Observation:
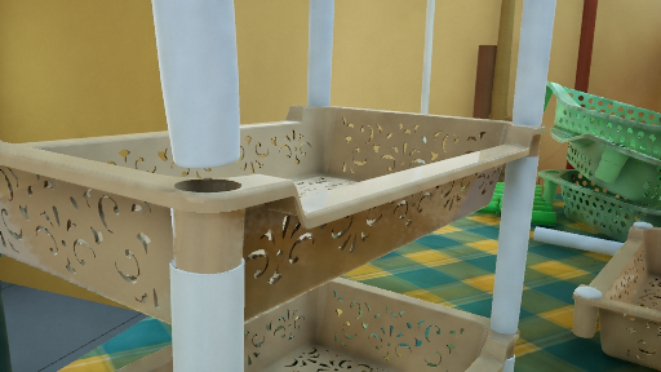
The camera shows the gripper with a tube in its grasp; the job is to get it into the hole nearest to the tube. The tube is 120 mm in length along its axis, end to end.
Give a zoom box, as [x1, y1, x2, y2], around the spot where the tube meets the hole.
[30, 0, 370, 340]
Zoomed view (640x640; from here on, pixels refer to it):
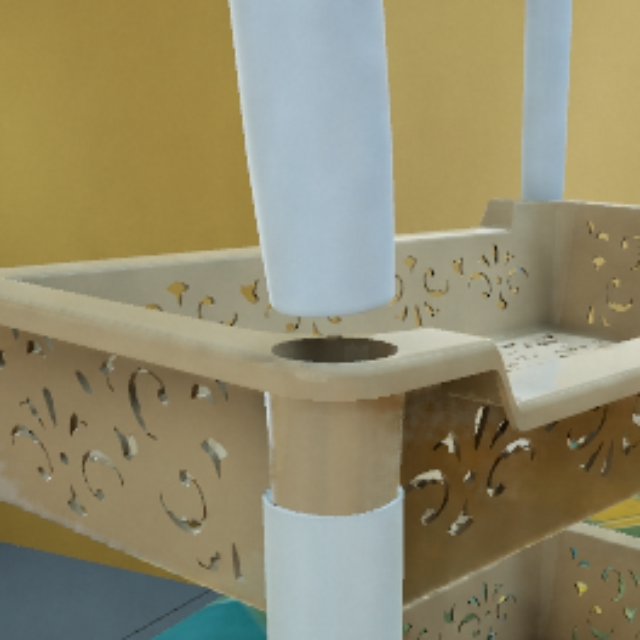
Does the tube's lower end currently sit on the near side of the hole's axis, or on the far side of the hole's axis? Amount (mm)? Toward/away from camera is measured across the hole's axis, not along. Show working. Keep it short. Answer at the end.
Leading end at (333, 301), hole at (335, 349)
Gap along the axis ≈ 7.0 mm
Pushed straight in, it lands at (334, 356)
Its miss has a component of 6.6 px to the near side
Scale that way ≈ 1.63 px/mm
Offset = 6.6 / 1.63 = 4.0 mm
=> near side, 4.0 mm
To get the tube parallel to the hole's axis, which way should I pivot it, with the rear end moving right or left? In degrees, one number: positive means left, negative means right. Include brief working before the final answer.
Leading end at (333, 301)
30 mm back along its center line: (311, 50)
If it were straight, that would be at (330, 50)
The difference has a component of 18.9 px left
At about 8.74 px/mm, that's 18.9 / 8.74 = 2.2 mm
Its rear end leans asin(2.2 / 30) = 4° that way, so its leading end points right
=> -4
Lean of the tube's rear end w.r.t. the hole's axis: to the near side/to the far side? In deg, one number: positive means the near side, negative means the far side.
5
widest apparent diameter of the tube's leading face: 125 px
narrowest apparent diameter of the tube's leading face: 31 px
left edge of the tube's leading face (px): (270, 306)
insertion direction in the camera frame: [-0.03, 0.98, 0.20]
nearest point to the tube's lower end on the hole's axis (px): (335, 296)
